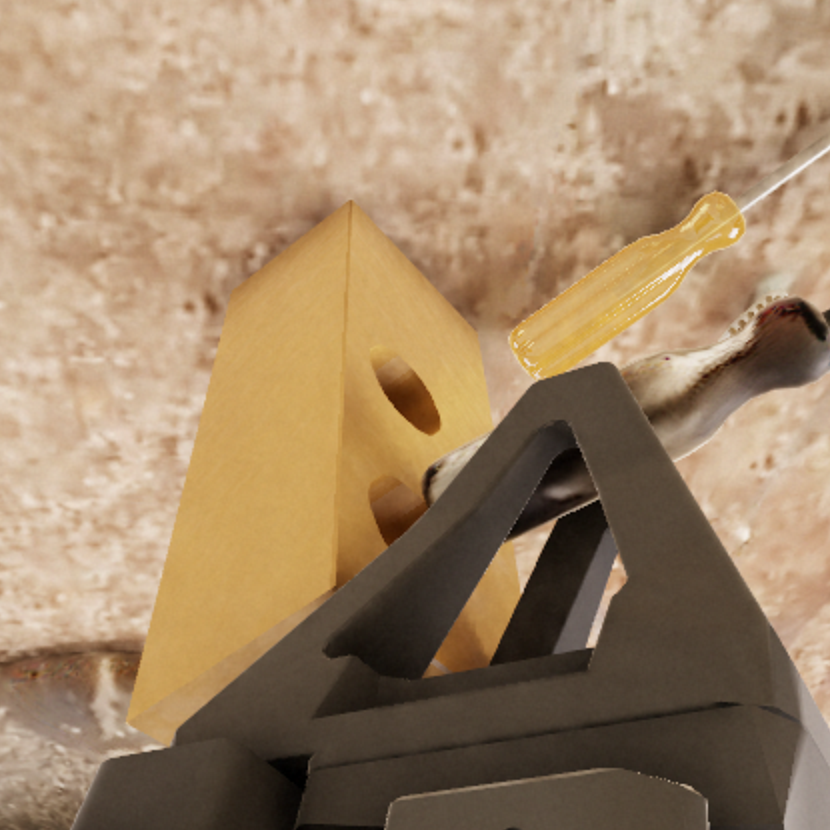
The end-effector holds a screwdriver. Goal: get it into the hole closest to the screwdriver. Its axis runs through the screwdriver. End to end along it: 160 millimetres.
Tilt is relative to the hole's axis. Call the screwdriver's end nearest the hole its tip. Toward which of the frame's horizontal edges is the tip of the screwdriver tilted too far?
Toward the top edge

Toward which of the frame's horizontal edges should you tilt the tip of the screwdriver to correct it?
Toward the bottom edge

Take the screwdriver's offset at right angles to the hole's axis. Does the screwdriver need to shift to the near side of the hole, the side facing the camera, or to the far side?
near

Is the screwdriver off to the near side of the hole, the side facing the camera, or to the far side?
far

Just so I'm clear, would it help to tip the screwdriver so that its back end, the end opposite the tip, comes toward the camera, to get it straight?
Yes

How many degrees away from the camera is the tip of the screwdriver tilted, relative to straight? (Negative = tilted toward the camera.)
-5°
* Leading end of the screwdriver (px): [437, 516]
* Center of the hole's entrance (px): [413, 530]
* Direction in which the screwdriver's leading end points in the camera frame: [-0.88, 0.45, 0.16]
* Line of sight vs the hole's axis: 65°
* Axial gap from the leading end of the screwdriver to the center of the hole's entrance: 2.3 mm
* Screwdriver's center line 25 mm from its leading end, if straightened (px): [559, 436]
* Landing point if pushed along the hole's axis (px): [427, 523]
